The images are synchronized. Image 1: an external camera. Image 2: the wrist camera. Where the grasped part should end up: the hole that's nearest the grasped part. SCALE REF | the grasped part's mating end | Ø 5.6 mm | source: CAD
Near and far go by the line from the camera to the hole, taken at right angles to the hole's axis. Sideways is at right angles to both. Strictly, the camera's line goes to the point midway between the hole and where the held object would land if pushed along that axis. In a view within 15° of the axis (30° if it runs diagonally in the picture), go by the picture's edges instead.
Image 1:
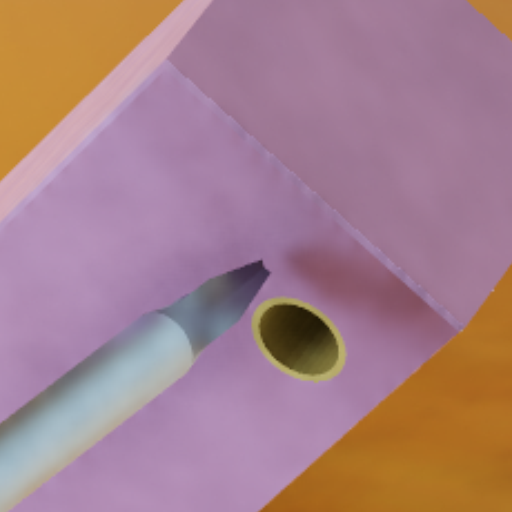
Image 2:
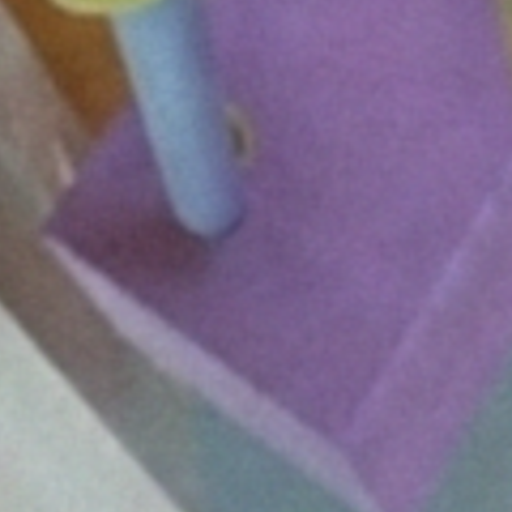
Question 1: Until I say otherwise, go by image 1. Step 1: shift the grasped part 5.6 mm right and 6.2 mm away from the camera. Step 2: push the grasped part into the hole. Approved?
Not yet. Tilt the grasped part's rear end 11° right, pivoting on its leading end. Then make that move, and push it straight in.
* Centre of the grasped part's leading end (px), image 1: (261, 269)
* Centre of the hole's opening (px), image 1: (298, 339)
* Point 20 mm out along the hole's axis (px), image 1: (184, 493)
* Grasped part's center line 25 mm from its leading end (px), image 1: (69, 416)
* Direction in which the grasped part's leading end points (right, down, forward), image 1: [0.58, -0.44, 0.68]
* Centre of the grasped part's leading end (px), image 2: (219, 236)
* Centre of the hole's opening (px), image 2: (203, 147)
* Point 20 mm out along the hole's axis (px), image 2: (143, 48)
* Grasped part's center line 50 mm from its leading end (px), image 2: (165, 39)
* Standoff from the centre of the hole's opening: 2.1 mm
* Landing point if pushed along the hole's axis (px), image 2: (225, 245)
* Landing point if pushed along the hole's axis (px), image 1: (273, 252)
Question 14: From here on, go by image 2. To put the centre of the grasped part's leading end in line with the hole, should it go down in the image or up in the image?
Up
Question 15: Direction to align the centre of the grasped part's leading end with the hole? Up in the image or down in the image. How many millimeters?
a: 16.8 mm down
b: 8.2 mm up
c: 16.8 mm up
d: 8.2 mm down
b
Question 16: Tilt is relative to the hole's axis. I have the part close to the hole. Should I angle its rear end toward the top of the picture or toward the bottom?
Top
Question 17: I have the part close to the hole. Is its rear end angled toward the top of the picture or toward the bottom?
Bottom
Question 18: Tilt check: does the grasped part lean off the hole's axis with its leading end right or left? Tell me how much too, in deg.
Left, 9°
